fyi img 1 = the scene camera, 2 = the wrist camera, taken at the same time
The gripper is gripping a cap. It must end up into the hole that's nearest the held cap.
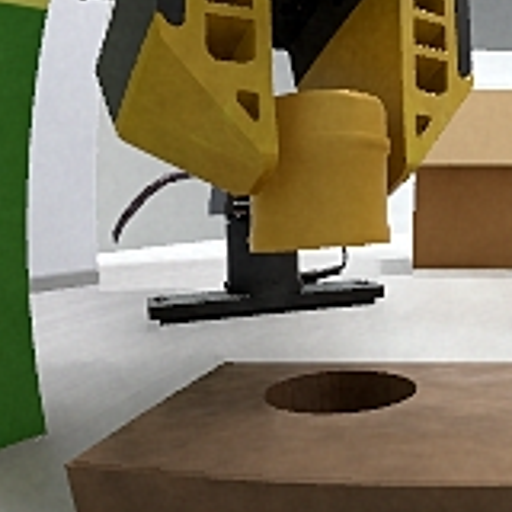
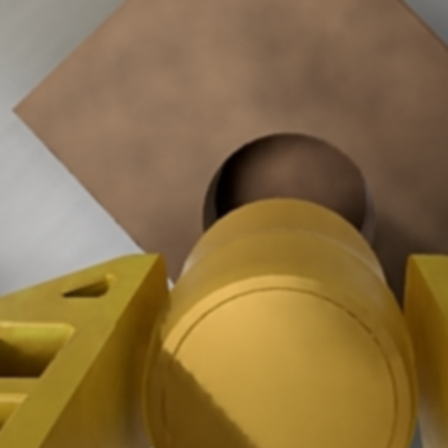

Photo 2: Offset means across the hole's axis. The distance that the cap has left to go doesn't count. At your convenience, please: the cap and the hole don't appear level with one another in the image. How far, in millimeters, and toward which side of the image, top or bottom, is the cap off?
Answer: Toward the bottom, 6 mm

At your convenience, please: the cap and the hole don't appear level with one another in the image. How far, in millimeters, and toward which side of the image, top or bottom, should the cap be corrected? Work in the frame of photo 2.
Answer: Toward the top, 6 mm
